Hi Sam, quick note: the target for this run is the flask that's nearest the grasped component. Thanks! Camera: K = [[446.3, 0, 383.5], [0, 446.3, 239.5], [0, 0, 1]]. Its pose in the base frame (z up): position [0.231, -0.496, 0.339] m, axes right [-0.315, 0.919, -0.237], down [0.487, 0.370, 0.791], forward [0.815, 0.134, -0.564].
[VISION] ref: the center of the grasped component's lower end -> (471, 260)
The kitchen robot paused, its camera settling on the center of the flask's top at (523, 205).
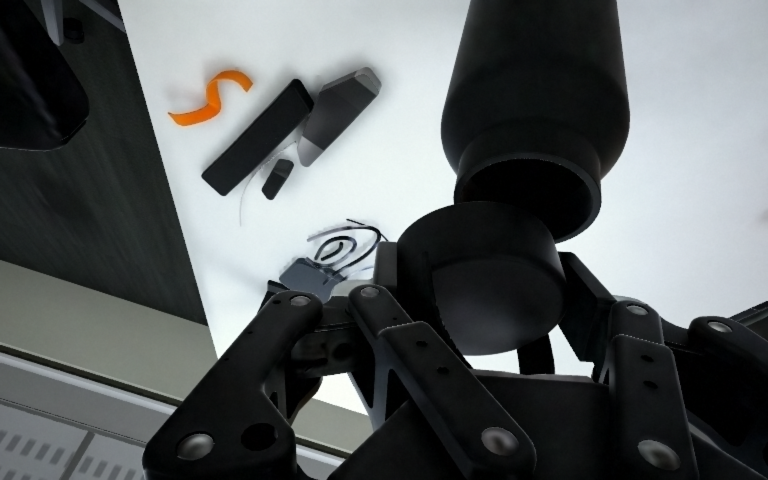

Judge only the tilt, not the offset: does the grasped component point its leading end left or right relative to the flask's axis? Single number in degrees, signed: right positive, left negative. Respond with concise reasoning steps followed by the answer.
Leading end at (471, 260)
30 mm back along its center line: (480, 328)
If it were straight, that would be at (460, 333)
The difference has a component of 19.6 px right
At about 3.06 px/mm, that's 19.6 / 3.06 = 6.4 mm
Its back end leans asin(6.4 / 30) = 12° that way, so its leading end points left
Answer: -12

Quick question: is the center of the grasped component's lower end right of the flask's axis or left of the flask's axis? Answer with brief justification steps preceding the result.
Leading end at (471, 260), flask at (523, 205)
Gap along the axis ≈ 19.0 mm
Pushed straight on, it lands at (477, 222)
Its miss has a component of 43.8 px left
Scale that way ≈ 2.68 px/mm
Offset = 43.8 / 2.68 = 16.3 mm
Answer: Left

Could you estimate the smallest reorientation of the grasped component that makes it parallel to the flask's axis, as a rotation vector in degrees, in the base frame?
[8, 12, 0]

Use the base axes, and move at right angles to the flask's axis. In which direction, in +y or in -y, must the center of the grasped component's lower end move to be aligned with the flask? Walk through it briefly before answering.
Move right ≈ 16.4 mm, along [-0.44, 0.90, 0.00]
Move away from the camera ≈ -12.4 mm, along [0.90, 0.44, 0.00]
y: 16.4 × 0.9 + -12.4 × 0.44 = 9.3 mm
Answer: +y

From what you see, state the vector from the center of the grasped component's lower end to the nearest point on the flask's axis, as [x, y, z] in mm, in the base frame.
[-18.3, 9.2, 0.0]

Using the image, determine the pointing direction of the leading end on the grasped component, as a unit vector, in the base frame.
[0.21, -0.13, -0.97]

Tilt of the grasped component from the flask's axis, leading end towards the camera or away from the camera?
Away

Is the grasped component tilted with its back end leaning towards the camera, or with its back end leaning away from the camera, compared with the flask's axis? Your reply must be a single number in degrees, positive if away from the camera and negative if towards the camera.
-7

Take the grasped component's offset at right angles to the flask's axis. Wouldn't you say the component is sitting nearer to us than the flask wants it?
No

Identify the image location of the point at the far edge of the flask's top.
(515, 247)

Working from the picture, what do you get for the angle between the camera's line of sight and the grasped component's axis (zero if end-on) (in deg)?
49°

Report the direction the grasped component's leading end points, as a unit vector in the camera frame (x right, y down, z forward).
[0.04, -0.71, 0.70]

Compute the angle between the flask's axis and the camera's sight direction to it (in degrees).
48°
